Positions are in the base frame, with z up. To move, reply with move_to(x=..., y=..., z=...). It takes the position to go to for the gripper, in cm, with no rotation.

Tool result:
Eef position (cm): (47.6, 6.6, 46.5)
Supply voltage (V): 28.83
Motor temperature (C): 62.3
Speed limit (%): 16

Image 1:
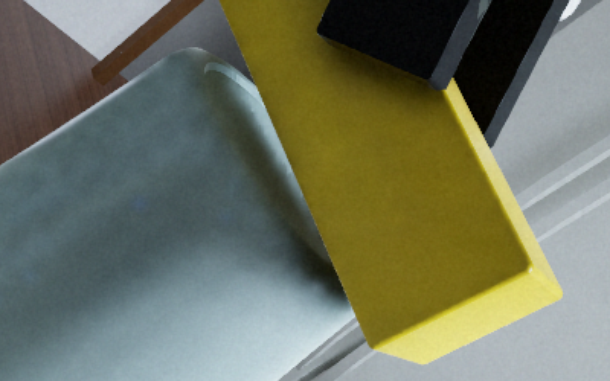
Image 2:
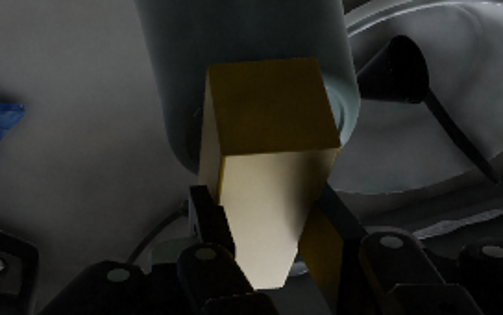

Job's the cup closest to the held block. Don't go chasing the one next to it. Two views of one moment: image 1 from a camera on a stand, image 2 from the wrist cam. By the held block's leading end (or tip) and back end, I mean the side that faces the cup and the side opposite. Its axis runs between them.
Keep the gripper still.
move_to(x=47.6, y=6.6, z=46.5)
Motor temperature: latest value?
62.3 C
